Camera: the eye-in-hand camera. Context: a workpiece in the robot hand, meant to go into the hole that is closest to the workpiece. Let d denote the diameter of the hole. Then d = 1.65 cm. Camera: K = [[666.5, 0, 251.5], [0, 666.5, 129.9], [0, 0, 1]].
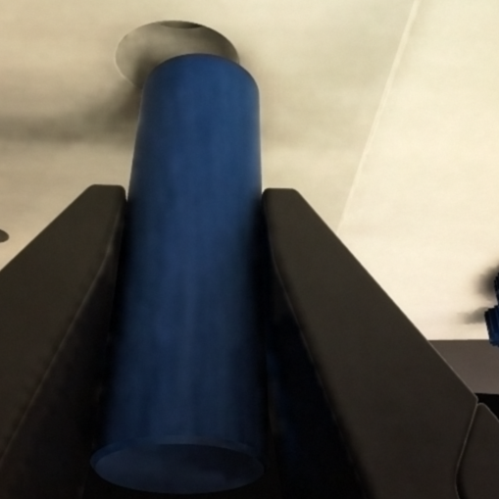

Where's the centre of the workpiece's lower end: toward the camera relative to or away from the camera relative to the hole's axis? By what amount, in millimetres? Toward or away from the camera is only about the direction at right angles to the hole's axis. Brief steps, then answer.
Leading end at (201,95), hole at (177,62)
Gap along the axis ≈ 2.7 mm
Pushed straight in, it lands at (201,79)
Its miss has a component of 15.5 px away from the camera
Scale that way ≈ 4.34 px/mm
Offset = 15.5 / 4.34 = 3.6 mm
Answer: Away, 3.6 mm

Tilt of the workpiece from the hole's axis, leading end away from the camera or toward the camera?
Away

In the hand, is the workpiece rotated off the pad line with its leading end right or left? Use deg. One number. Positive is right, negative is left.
1

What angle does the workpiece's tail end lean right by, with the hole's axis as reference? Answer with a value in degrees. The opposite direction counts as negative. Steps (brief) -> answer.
Leading end at (201,95)
30 mm back along its center line: (190,285)
If it were straight, that would be at (195,303)
The difference has a component of 5.9 px left
At about 8.8 px/mm, that's 5.9 / 8.8 = 0.7 mm
Its tail end leans asin(0.7 / 30) = 1° that way, so its leading end points right
Answer: -1
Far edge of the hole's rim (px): (176,98)
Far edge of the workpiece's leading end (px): (198,133)
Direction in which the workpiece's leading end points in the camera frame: [-0.01, -0.74, 0.67]
